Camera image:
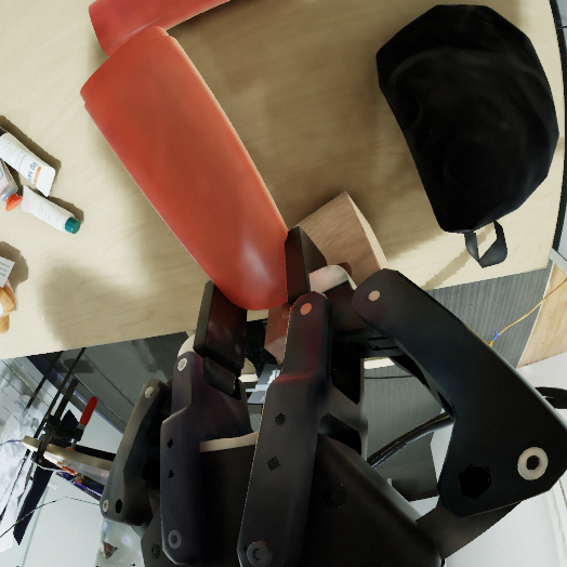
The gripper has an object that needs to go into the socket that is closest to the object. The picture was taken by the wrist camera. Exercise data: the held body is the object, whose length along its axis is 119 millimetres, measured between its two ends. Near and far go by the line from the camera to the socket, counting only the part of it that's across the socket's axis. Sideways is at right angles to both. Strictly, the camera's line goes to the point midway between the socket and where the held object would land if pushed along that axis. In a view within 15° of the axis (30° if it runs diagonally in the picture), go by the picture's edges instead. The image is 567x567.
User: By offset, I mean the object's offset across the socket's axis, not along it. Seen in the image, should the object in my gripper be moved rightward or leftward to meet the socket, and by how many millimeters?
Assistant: Rightward, 14.0 mm
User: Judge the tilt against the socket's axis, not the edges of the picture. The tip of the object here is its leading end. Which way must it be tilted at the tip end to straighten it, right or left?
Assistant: right
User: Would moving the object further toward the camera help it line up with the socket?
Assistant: Yes
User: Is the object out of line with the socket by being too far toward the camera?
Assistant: No
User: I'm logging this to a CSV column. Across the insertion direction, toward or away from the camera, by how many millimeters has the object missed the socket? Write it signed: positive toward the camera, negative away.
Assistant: -10.6
